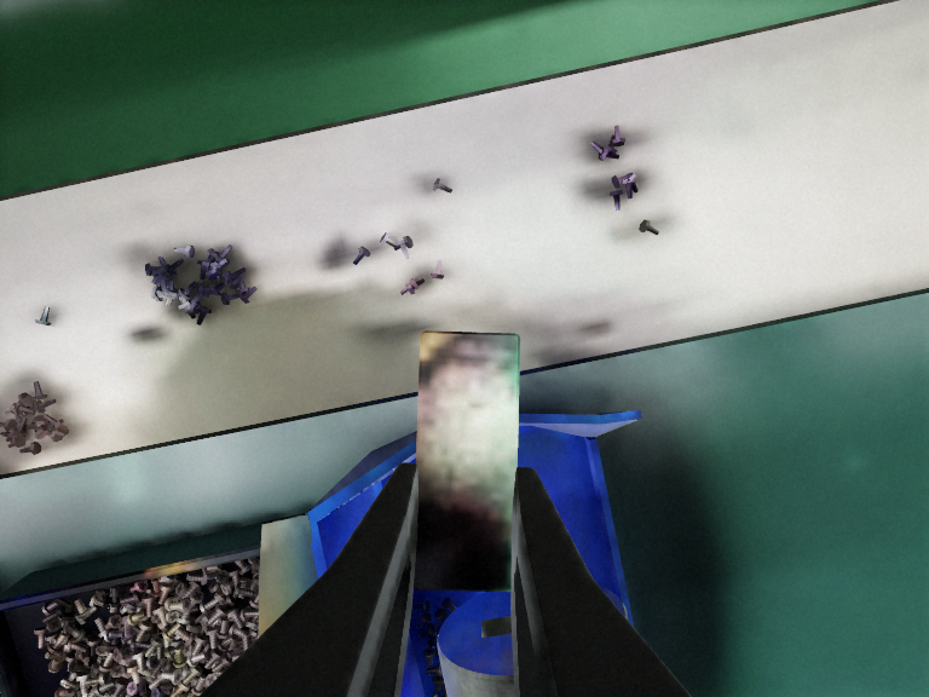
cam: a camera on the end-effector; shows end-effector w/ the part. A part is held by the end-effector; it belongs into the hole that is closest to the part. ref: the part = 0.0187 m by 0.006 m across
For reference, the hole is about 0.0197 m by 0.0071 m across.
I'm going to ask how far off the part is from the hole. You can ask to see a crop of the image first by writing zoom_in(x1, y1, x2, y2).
zoom_in(210, 147, 760, 697)
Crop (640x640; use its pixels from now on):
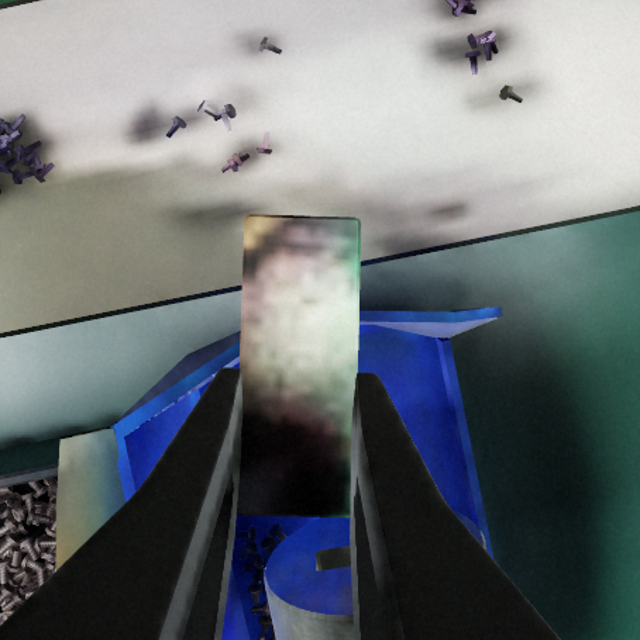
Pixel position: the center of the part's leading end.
(294, 512)
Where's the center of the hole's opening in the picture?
(372, 551)
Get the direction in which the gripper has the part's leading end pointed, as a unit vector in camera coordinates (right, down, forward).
[-0.03, 1.00, -0.08]
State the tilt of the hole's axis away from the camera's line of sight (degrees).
63°
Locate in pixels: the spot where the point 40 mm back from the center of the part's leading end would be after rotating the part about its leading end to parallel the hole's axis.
(245, 267)
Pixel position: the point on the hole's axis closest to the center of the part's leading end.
(358, 478)
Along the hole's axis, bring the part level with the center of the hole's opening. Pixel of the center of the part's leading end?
(309, 589)
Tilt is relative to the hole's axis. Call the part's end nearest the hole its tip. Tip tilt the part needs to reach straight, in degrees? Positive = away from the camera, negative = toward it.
+11°
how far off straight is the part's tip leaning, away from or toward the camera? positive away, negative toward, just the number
-11°
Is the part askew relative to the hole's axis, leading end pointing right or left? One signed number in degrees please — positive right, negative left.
-13
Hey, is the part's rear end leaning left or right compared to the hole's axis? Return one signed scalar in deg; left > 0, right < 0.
-13
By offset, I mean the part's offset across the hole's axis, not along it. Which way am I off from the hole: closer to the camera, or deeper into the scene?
Closer to the camera.
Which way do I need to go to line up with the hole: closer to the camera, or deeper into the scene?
Deeper into the scene.
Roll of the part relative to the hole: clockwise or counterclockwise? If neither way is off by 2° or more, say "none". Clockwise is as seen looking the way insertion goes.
Counterclockwise
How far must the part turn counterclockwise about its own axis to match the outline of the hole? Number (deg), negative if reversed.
-3
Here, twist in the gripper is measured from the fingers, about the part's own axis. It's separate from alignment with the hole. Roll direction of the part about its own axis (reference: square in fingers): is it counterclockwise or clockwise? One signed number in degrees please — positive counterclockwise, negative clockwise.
2
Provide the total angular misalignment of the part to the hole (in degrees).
17°
